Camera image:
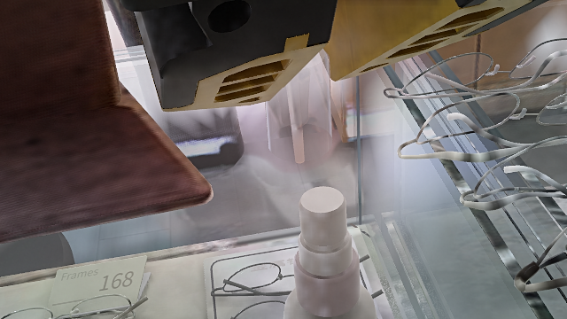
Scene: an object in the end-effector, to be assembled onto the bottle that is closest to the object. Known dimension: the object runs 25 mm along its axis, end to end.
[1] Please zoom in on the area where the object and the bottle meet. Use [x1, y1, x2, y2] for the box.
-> [210, 30, 440, 260]
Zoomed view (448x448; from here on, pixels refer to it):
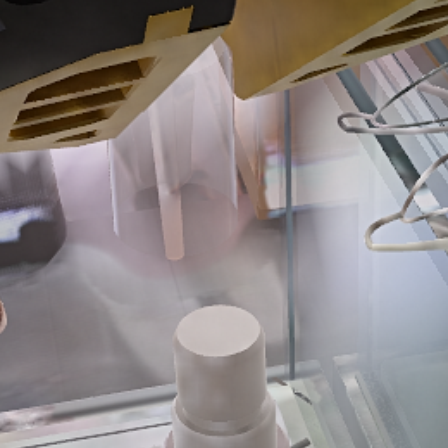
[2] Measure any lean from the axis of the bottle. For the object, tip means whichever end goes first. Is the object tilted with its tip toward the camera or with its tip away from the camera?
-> It's tilted 4° with its tip away from the camera.
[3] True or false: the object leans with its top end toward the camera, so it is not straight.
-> True
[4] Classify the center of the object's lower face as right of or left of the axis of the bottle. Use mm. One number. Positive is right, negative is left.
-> -5
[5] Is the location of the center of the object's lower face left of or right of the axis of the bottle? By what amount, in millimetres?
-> left, 5 mm
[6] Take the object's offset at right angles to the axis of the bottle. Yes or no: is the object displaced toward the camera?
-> No
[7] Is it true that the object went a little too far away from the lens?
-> Yes
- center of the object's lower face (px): (175, 218)
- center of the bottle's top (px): (218, 330)
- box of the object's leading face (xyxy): [113, 182, 238, 257]
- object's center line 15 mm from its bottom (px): (170, 120)
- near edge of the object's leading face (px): (177, 257)
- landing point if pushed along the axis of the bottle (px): (184, 329)
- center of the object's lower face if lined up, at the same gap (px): (210, 219)
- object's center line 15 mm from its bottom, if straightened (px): (167, 117)
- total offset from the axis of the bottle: 5 mm
